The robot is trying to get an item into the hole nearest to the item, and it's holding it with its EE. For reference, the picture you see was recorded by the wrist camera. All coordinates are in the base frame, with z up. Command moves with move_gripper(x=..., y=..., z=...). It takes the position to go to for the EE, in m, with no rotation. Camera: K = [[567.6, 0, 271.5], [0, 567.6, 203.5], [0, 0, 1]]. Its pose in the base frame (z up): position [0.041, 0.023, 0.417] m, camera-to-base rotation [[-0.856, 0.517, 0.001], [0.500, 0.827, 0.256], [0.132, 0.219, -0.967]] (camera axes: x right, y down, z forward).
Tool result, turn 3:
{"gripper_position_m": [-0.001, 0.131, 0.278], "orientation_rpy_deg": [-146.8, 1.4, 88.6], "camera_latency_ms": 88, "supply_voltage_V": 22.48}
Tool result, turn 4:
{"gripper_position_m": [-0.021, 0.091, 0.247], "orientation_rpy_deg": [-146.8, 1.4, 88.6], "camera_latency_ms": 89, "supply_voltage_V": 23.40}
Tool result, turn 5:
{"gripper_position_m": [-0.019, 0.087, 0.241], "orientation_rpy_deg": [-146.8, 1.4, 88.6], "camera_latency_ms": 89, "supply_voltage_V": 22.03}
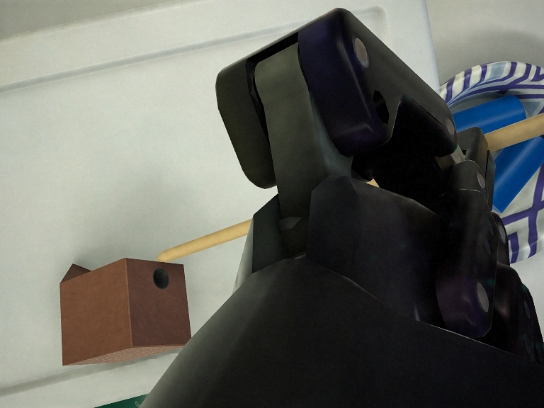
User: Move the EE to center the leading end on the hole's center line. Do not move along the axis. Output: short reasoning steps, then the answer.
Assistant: Now at [-0.019, 0.087, 0.241]
Move by [0.000, 0.010, 0.000]
x: -0.019 + 0.000 = -0.019
y: 0.087 + 0.010 = 0.097
z: 0.241 + 0.000 = 0.241
Answer: move_gripper(x=-0.019, y=0.097, z=0.241)
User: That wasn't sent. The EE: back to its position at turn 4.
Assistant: move_gripper(x=-0.021, y=0.091, z=0.247)
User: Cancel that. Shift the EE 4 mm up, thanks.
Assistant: move_gripper(x=-0.019, y=0.087, z=0.245)
